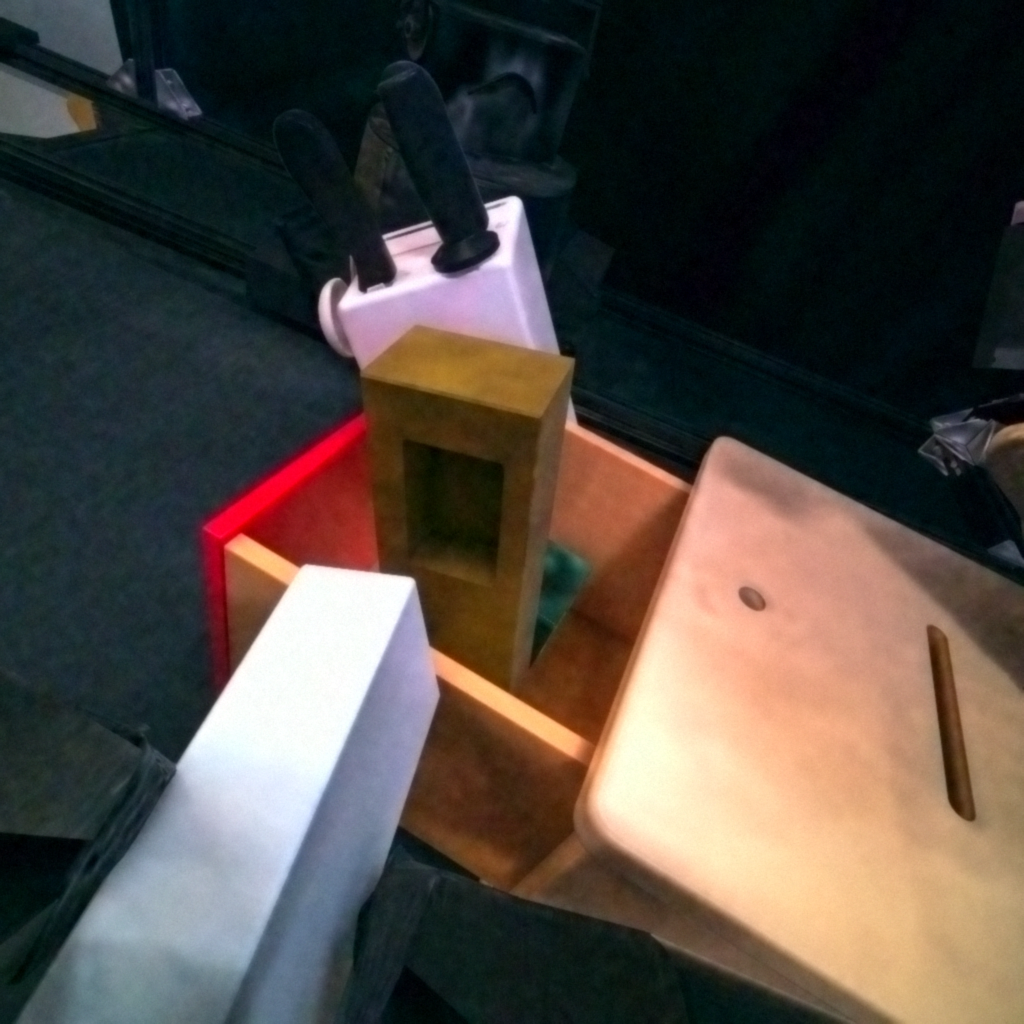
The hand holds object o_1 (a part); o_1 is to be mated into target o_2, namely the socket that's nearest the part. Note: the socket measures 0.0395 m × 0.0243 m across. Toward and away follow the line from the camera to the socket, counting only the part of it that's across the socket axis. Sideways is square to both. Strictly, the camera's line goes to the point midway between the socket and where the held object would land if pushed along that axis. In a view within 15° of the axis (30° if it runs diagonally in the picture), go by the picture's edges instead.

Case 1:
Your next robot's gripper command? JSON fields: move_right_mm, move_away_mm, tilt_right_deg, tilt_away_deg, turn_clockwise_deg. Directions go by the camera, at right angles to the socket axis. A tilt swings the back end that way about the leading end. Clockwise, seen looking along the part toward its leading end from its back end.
{"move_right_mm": 0.1, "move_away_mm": 0.6, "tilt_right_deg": -7, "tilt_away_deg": 1, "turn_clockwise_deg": 6}

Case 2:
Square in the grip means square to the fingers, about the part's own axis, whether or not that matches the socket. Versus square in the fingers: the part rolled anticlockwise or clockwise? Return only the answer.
Anticlockwise

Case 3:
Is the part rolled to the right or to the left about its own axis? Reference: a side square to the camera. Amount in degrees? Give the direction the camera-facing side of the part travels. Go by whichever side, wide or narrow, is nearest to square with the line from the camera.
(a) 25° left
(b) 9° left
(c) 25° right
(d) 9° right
a

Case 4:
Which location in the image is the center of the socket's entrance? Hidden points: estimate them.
[451, 519]

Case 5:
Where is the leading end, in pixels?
[377, 633]

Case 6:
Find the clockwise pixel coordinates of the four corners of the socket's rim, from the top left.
[402, 438], [504, 464], [495, 589], [408, 563]

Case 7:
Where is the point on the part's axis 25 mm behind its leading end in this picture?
[322, 754]

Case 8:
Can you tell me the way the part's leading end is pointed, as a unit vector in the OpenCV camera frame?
[0.20, -0.65, 0.73]

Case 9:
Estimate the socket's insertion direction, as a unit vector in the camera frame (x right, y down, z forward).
[0.32, -0.59, 0.74]

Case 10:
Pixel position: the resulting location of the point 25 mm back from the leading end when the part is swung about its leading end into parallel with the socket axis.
[304, 746]
